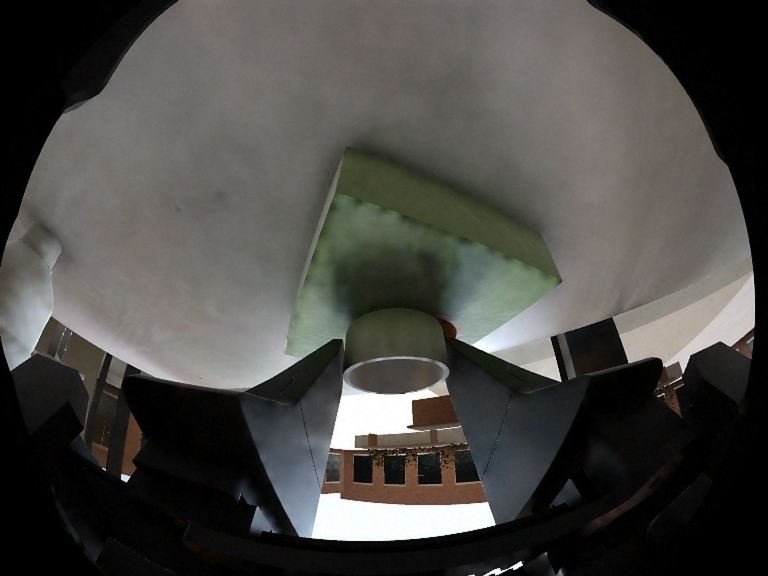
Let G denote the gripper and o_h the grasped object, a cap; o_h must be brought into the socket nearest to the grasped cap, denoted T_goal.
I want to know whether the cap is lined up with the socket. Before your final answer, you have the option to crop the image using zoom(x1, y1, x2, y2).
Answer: zoom(270, 220, 490, 440)
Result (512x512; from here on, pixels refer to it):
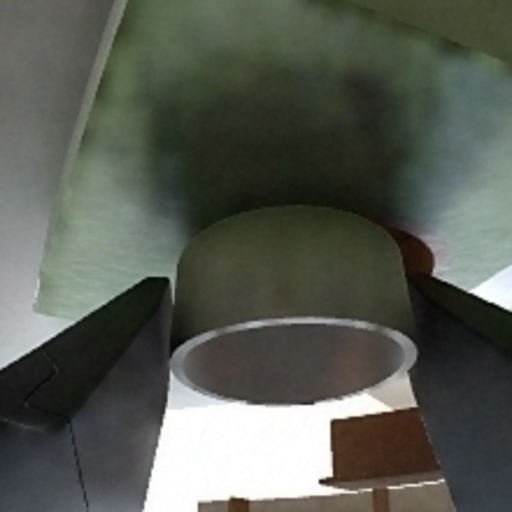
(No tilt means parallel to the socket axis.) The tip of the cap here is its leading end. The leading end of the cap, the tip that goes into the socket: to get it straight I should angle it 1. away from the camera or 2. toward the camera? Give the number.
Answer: 2
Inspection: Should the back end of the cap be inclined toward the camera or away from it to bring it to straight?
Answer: The back end should be inclined 3° away from the camera.
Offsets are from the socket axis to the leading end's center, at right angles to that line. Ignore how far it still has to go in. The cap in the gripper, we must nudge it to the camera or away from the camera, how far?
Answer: Away from the camera, 9.1 mm.
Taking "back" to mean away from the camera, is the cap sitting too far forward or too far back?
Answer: too far forward
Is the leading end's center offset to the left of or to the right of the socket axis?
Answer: Left
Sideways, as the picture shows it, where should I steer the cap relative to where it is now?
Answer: Further right
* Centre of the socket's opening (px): [323, 278]
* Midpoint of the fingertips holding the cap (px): [275, 305]
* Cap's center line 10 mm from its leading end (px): [291, 316]
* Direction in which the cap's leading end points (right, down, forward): [-0.01, -0.78, 0.63]
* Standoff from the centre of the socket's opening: 1.1 mm
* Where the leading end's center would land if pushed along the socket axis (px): [289, 257]
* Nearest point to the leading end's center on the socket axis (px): [324, 283]
